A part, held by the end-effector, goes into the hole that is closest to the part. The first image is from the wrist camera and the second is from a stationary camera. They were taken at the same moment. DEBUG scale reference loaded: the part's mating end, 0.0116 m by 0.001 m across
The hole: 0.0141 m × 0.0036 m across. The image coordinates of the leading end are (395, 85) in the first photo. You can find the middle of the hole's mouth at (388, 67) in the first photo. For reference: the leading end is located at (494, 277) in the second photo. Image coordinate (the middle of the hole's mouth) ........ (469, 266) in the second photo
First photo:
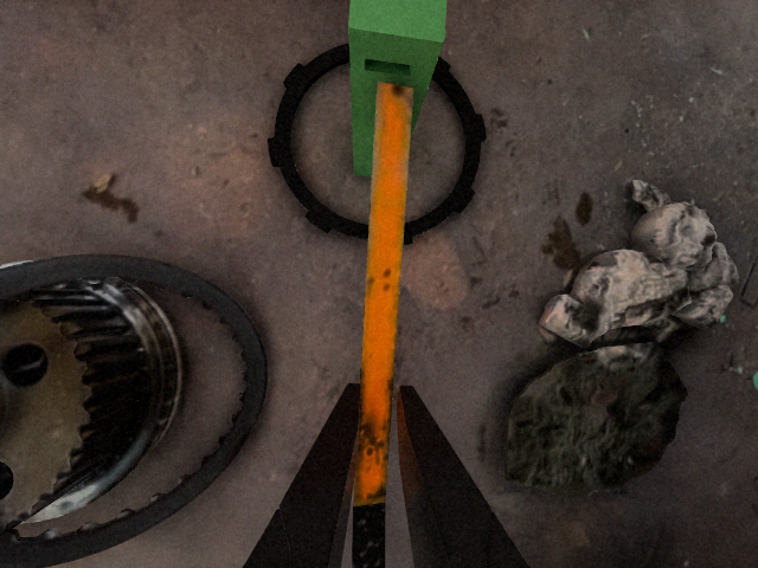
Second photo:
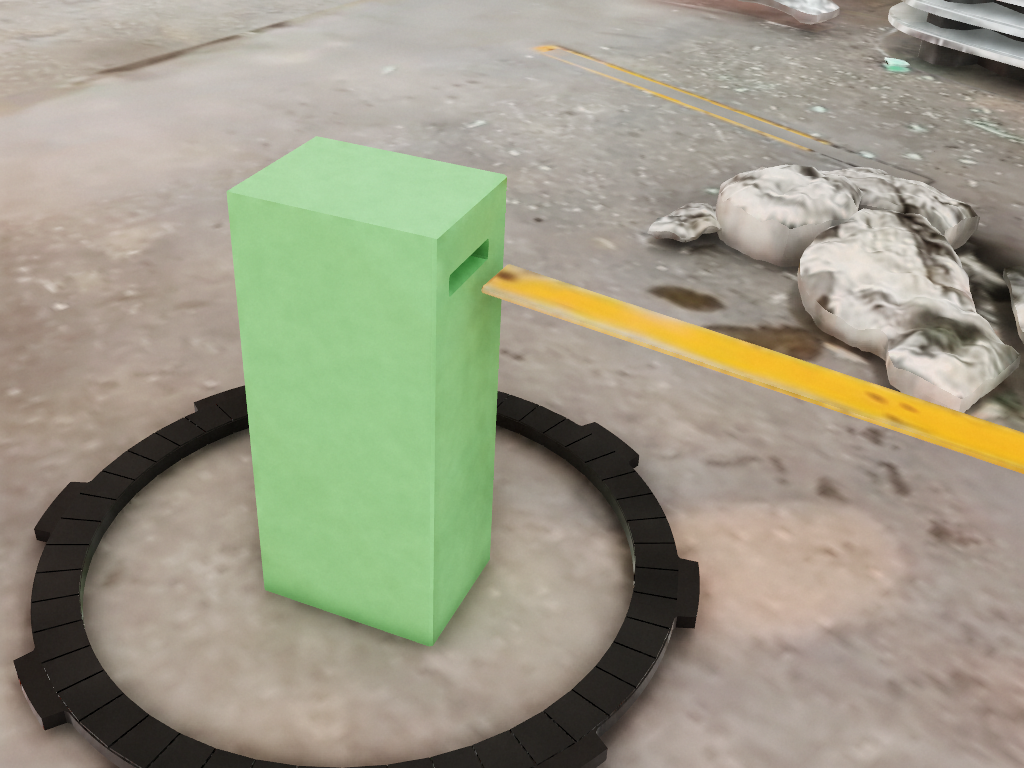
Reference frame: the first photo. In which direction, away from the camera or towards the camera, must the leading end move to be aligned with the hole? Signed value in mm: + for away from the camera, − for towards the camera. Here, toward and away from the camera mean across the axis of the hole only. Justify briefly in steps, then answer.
The first photo: leading end at (395, 85), hole at (388, 67)
The second photo: leading end at (494, 277), hole at (469, 266)
Let g be the gap along the axis, d the offset away from the first photo's camera, and s the offset to the right in the first photo
s ≈ 2.5 mm
In the first photo it looks 3.8 mm out along the axis: 0.71 g + 0.7 d - 0.01 s = 3.8
In the second photo it looks 0.7 mm across the axis (down is positive): 0.83 d - 0.55 s = 0.7
Solving: g = 2.9 mm, d = 2.5 mm
=> -2.5
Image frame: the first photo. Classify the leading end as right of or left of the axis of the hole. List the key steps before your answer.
Leading end at (395, 85), hole at (388, 67)
Gap along the axis ≈ 2.9 mm
Pushed straight in, it lands at (396, 76)
Its miss has a component of 8.5 px right
Scale that way ≈ 3.33 px/mm
Offset = 8.5 / 3.33 = 2.6 mm
=> right
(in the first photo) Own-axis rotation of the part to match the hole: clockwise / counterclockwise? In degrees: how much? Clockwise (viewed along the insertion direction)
counterclockwise, 7°
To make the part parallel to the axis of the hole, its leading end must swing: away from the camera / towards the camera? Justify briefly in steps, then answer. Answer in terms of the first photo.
Leading end at (395, 85)
50 mm back along its center line: (386, 249)
If it were straight, that would be at (385, 247)
The difference has a component of 3.6 px away from the camera
At about 0.65 px/mm, that's 3.6 / 0.65 = 5.5 mm
Its rear end leans asin(5.5 / 50) = 6° that way, so its leading end points towards the camera
=> away
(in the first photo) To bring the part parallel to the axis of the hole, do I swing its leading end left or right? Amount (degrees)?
right, 1°
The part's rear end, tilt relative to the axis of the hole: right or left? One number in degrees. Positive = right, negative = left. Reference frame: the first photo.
1
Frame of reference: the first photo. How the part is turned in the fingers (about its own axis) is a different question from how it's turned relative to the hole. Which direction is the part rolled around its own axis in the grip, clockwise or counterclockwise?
clockwise
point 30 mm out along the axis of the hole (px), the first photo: (381, 166)
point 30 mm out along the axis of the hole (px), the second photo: (665, 312)
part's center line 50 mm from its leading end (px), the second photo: (822, 384)
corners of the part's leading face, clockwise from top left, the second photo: (480, 286), (508, 263), (506, 268), (479, 292)
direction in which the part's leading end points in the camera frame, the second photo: [-0.92, -0.32, 0.22]
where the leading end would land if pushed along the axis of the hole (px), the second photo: (476, 273)
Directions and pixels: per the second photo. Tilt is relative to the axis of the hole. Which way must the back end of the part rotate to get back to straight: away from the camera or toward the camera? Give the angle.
Toward the camera, 4°
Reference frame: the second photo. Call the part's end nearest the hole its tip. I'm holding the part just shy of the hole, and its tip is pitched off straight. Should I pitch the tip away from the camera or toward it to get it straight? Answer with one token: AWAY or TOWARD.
AWAY
